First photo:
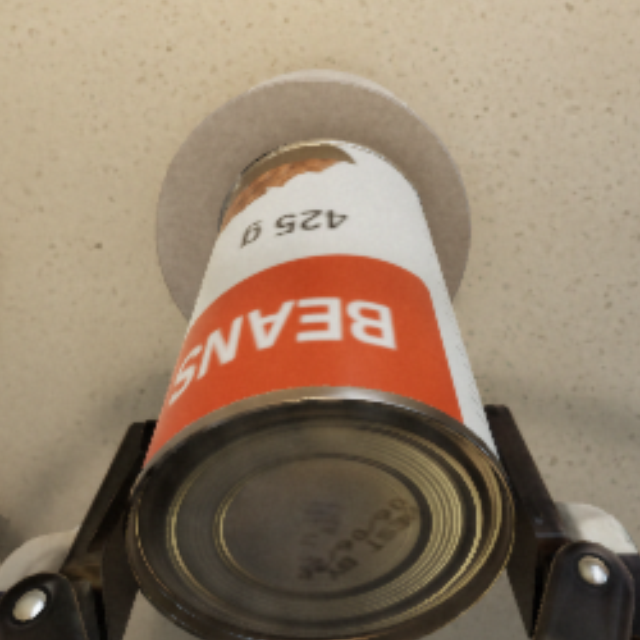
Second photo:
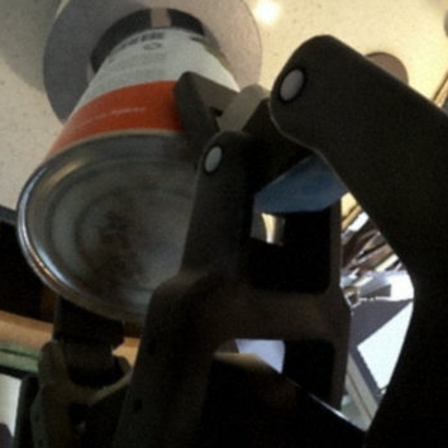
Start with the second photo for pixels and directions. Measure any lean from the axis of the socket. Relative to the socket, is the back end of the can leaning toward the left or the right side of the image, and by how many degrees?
Toward the left side, 9 degrees
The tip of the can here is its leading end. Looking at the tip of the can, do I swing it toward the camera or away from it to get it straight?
Toward
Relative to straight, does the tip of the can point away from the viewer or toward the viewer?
away
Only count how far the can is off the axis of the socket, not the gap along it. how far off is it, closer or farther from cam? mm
farther, 7 mm
